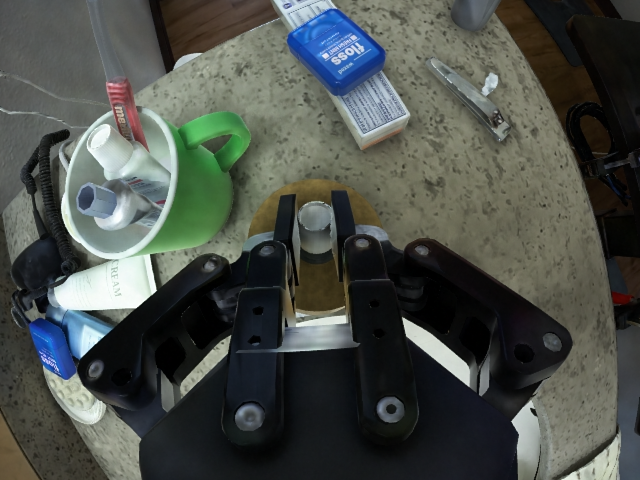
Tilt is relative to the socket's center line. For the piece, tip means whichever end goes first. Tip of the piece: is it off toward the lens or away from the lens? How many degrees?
Toward the lens, 9°
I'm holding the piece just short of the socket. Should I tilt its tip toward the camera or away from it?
Away from the camera.
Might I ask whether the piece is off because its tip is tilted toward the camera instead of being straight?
Yes
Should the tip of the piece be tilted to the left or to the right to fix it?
The tip should be tilted to the left.
